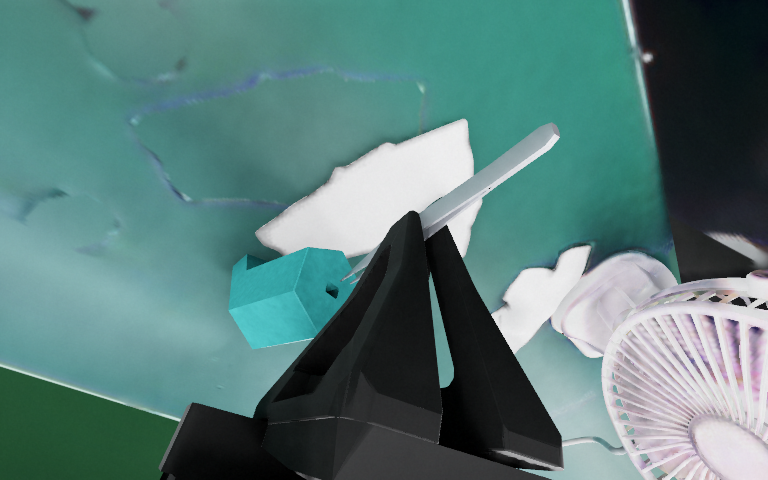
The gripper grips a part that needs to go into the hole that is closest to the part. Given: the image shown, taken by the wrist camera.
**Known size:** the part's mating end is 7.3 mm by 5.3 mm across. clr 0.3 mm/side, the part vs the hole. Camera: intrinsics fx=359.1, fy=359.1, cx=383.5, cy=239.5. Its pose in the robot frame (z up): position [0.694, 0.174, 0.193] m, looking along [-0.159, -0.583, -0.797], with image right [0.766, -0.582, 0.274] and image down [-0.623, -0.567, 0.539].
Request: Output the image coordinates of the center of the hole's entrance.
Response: (332, 289)
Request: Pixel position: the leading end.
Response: (345, 282)
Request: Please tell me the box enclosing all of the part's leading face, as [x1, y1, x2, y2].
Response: [339, 280, 351, 284]
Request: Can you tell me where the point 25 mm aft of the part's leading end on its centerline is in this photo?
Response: (371, 263)
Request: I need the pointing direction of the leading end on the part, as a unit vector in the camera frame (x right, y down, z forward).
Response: [-0.53, 0.41, 0.74]
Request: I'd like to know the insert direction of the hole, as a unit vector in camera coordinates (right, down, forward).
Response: [-0.80, 0.28, 0.53]
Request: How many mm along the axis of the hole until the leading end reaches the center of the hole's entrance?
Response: 2.9 mm
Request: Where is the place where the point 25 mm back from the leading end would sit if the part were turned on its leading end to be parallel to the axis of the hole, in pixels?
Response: (387, 270)
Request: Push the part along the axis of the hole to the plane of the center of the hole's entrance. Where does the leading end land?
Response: (340, 283)
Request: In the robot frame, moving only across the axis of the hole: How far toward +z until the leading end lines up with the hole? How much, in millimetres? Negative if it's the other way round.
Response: 5.1
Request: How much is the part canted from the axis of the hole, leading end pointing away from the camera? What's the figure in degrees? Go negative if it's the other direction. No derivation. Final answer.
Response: 19
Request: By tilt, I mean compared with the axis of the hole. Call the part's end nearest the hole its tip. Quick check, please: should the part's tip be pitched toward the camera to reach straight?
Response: Yes
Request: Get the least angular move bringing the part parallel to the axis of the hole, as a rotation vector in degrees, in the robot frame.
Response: [10, 4, -18]
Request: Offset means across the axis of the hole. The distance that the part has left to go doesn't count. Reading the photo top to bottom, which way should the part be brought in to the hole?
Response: Toward the bottom
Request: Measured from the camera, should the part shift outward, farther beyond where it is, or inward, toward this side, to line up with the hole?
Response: Inward
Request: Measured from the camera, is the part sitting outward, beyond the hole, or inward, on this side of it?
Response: Outward
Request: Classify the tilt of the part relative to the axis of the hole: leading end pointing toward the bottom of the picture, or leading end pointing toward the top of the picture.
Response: down
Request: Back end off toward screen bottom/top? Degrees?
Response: Toward screen top, 11°
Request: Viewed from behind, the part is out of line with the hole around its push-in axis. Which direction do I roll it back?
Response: Clockwise
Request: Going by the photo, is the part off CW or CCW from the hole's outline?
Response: It's off 10° CCW.
